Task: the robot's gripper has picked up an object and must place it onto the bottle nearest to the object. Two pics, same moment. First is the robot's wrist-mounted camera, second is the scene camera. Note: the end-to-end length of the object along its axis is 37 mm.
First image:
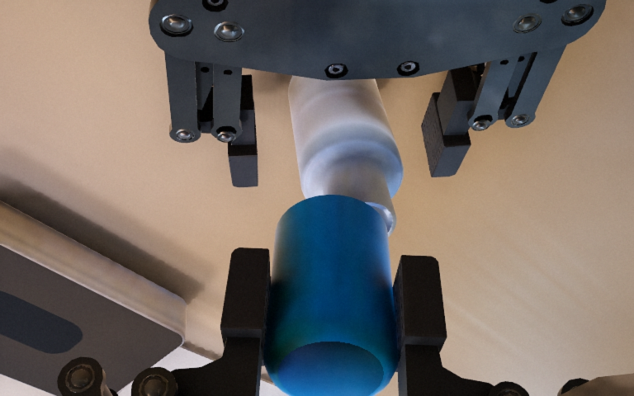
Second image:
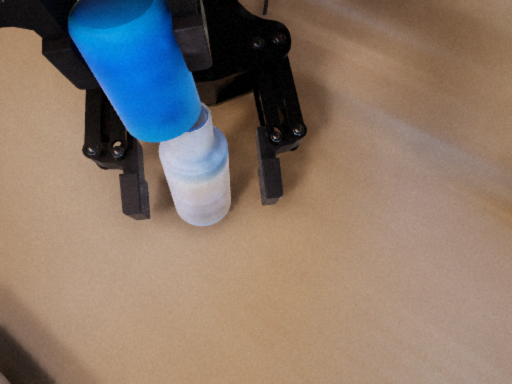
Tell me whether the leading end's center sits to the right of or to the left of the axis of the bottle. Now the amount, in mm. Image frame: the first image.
Left, 7.8 mm
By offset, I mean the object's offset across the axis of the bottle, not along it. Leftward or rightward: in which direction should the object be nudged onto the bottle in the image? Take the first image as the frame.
Rightward
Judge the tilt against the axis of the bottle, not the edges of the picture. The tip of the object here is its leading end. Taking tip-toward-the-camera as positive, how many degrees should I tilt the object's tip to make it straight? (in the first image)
2 degrees
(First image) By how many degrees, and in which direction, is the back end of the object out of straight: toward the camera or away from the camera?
2°, toward the camera
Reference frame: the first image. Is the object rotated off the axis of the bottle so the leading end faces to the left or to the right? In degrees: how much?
Right, 7 degrees
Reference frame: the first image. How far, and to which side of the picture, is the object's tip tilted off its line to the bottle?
7° to the right
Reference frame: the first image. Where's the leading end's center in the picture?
(331, 237)
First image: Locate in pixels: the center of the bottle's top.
(363, 224)
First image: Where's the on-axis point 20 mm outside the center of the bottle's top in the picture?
(377, 288)
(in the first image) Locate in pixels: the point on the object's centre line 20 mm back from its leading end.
(331, 303)
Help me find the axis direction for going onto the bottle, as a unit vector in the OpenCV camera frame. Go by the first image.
[-0.11, -0.65, 0.75]
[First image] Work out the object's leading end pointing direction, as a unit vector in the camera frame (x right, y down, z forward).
[0.02, -0.65, 0.76]
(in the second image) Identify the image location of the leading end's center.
(162, 111)
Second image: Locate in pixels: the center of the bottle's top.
(187, 116)
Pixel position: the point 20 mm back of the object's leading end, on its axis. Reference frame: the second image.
(140, 62)
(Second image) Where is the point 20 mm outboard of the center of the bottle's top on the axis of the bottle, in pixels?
(179, 68)
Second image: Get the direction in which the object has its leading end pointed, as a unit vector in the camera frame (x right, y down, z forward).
[0.10, 0.52, 0.85]
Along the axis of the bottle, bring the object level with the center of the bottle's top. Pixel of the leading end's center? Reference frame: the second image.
(164, 118)
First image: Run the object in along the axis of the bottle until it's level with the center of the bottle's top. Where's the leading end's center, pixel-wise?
(329, 227)
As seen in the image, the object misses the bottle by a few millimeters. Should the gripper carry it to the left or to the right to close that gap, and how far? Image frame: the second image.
To the right, 7.9 mm
